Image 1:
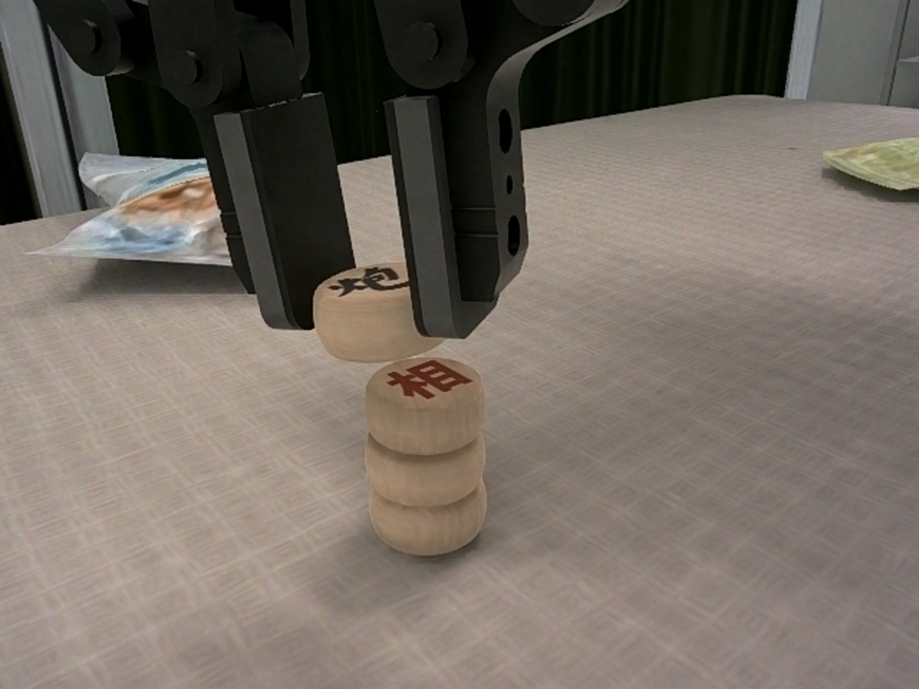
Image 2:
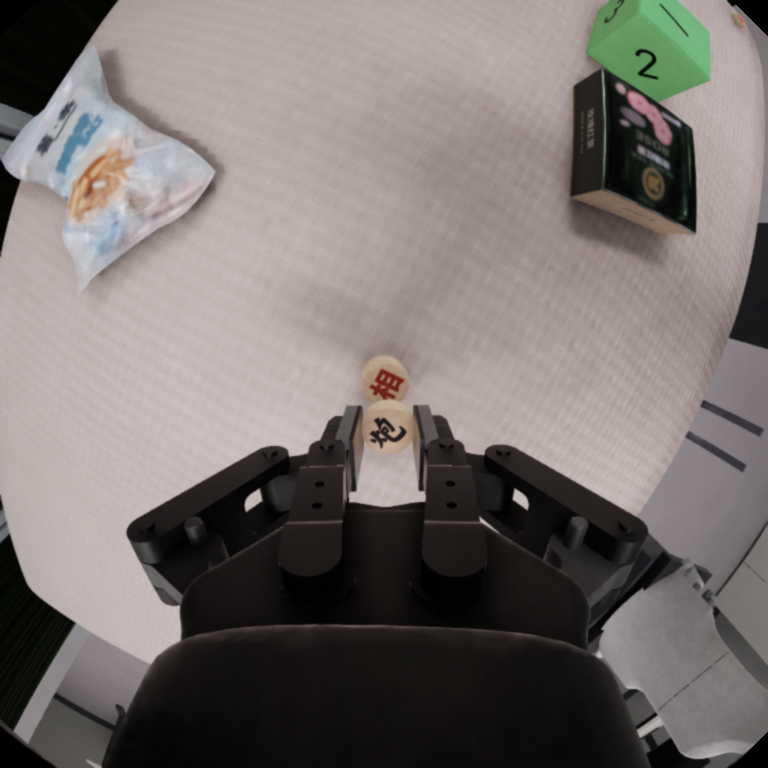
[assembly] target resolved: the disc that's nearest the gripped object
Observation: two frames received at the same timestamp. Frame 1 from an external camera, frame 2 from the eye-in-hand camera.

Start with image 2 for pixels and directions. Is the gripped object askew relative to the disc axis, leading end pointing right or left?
Right

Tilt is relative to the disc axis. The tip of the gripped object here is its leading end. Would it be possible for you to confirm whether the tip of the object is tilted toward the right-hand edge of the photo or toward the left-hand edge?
It is tilted toward the right-hand edge.

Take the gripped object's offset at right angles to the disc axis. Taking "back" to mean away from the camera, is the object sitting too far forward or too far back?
too far back

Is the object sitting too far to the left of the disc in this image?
Yes
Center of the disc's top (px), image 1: (424, 379)
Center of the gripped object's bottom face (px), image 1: (389, 338)
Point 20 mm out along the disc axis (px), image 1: (421, 284)
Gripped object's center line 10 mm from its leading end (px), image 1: (380, 284)
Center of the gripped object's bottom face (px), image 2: (388, 422)
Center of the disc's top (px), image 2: (385, 386)
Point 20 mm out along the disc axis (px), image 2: (389, 399)
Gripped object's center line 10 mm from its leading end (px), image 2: (388, 431)
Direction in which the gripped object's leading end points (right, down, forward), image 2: [0.02, -0.30, 0.95]
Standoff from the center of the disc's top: 14 mm
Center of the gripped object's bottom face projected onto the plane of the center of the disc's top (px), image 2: (385, 411)
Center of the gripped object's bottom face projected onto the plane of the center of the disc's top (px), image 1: (393, 409)
